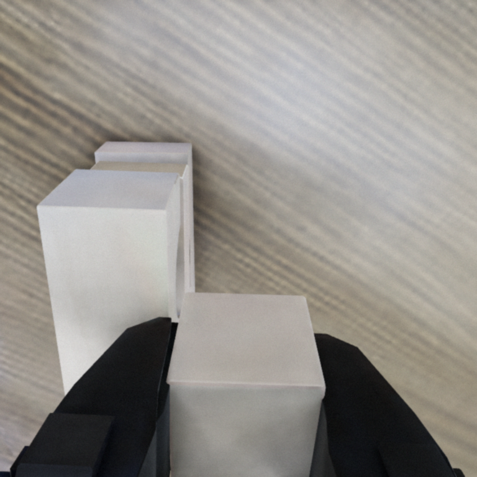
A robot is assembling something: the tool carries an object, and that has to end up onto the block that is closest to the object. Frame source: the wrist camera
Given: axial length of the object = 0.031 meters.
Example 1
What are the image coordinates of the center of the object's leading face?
[242, 341]
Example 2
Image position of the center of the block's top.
[111, 320]
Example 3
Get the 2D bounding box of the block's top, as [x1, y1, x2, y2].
[34, 205, 172, 413]
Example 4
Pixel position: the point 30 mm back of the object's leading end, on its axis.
[243, 439]
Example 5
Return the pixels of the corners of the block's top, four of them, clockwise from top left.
[34, 205], [166, 209], [172, 413], [66, 410]
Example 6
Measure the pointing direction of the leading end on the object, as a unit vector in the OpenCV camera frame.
[0.00, -0.43, 0.90]
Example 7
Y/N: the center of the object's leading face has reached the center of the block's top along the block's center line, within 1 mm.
No
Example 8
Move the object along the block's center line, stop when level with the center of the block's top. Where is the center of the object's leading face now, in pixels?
[242, 331]
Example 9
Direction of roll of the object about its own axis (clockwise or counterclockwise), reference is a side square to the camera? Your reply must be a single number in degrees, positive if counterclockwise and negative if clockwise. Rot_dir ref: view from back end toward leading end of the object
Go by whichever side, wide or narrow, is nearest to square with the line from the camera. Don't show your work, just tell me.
-2.5
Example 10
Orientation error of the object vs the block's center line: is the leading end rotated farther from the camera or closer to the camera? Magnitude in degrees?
Closer, 0.8°
